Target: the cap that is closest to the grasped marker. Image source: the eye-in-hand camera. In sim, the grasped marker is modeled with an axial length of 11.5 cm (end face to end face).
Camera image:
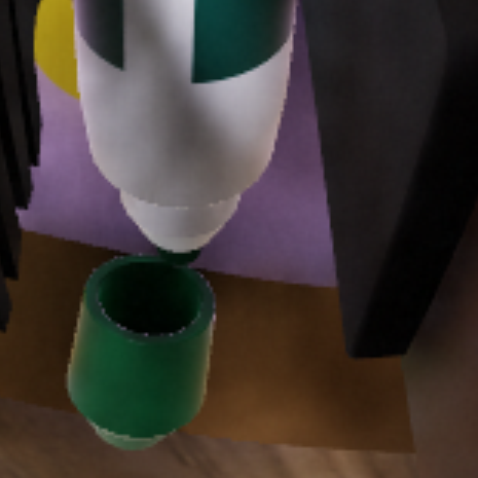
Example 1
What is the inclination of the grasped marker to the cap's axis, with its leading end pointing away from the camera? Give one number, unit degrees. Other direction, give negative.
12

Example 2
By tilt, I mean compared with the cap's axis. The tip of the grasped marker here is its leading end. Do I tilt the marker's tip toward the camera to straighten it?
Yes.

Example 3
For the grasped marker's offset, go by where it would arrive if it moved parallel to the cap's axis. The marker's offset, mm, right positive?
2.5 mm

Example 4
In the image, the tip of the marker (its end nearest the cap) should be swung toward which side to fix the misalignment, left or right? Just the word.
left

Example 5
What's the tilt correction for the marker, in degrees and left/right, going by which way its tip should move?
5° left

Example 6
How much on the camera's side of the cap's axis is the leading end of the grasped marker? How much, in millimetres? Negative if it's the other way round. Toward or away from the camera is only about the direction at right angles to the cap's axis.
5.4

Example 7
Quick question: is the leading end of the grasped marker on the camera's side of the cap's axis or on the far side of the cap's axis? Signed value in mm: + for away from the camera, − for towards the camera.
-5.4
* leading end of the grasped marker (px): (178, 262)
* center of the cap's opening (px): (150, 296)
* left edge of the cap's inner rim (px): (98, 286)
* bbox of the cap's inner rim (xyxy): [98, 261, 202, 333]
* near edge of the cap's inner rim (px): (143, 332)
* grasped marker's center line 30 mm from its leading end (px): (183, 72)
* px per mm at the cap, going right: 8.4
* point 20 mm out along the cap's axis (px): (169, 176)
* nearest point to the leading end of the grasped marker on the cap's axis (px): (161, 226)
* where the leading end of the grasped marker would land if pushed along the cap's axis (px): (166, 331)
